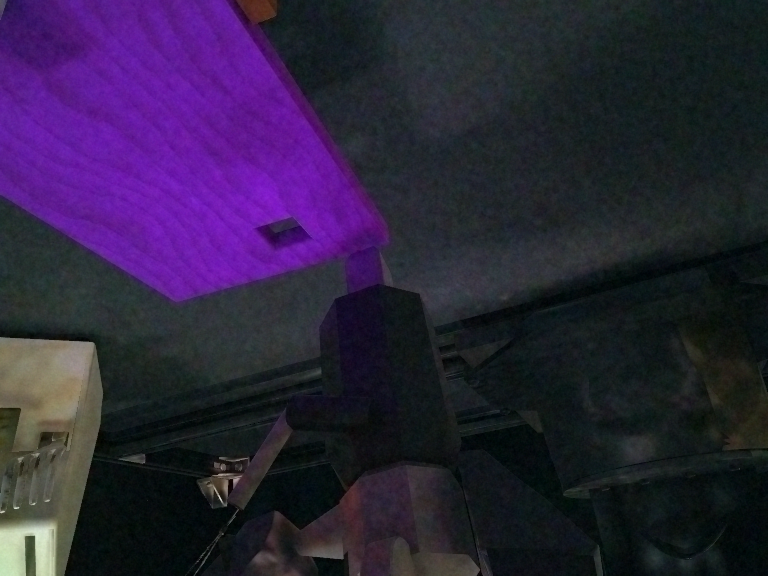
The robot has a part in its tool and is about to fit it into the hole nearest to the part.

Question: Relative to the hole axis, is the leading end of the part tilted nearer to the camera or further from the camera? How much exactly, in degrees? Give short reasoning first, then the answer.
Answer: If it were straight, the part would be seen about 59° from end-on
It's seen about 43° from end-on
Its rear end leans 59 - 43 = 16° nearer to the camera, so its leading end points further from the camera
Answer: Further, 16 degrees
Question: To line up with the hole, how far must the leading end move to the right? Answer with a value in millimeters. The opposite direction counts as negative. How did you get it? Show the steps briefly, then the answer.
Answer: Leading end at (366, 258), hole at (283, 235)
Gap along the axis ≈ 6.0 mm
Pushed straight in, it lands at (364, 240)
Its miss has a component of 80.9 px to the right
Scale that way ≈ 3.63 px/mm
Offset = 80.9 / 3.63 = 22.3 mm
Answer: -22.3
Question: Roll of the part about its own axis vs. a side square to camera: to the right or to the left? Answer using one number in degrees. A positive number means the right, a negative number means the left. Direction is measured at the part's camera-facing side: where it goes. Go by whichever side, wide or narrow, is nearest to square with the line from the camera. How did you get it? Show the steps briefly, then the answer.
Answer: Across its leading end, its midline runs from (353, 263) to (380, 253)
Square to the camera, that would run from (352, 260) to (381, 256)
So it's rolled about 15° to the left
Answer: -15
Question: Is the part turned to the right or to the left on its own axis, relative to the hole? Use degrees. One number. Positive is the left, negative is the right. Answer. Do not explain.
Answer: -1
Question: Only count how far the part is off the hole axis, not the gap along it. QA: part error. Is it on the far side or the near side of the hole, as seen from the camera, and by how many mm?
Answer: Far side, 4.3 mm
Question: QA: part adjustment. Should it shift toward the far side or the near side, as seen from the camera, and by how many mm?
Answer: Near side, 4.3 mm
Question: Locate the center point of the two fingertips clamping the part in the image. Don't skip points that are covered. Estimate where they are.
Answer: (380, 488)
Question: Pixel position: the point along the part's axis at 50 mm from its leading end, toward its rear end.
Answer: (389, 413)
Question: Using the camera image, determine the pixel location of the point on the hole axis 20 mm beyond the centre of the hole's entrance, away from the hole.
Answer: (284, 300)
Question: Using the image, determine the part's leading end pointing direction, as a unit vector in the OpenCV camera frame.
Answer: [-0.12, -0.71, 0.70]
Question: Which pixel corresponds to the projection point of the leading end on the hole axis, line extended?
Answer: (283, 253)
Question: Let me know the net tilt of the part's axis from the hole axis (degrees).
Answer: 16 degrees
